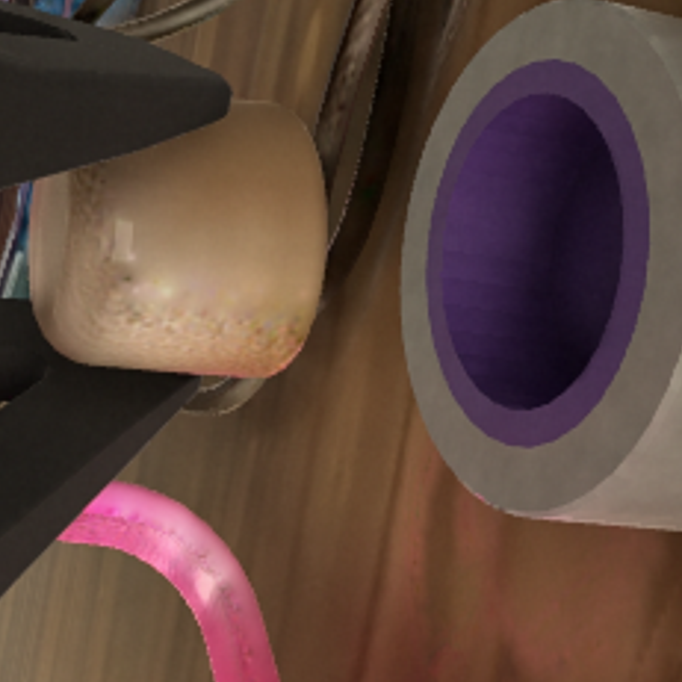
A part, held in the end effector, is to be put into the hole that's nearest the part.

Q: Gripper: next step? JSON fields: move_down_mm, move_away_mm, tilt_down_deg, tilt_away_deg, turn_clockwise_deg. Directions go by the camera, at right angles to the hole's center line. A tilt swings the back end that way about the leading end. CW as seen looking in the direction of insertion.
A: {"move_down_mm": -2.8, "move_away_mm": -4.0, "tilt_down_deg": -4, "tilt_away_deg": 1, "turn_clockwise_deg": 0}
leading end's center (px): (277, 238)
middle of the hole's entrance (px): (521, 247)
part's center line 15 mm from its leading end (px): (128, 228)
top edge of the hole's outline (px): (541, 91)
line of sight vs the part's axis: 67 deg
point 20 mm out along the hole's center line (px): (339, 219)
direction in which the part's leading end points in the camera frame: [0.95, 0.10, 0.30]
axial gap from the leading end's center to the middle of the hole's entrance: 24.4 mm
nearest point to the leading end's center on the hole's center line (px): (296, 212)
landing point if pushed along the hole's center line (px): (496, 271)
